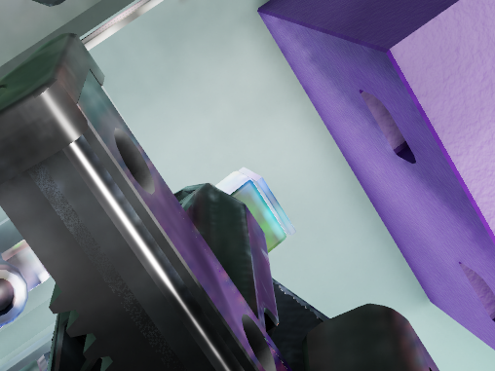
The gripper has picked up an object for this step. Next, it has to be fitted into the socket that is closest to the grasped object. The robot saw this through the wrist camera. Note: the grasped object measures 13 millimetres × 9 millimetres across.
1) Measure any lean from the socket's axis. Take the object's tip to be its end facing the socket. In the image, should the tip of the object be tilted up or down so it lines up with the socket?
down
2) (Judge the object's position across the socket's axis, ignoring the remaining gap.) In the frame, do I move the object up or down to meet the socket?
down
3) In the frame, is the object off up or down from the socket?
up
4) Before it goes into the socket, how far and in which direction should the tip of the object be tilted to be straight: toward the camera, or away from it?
4° toward the camera
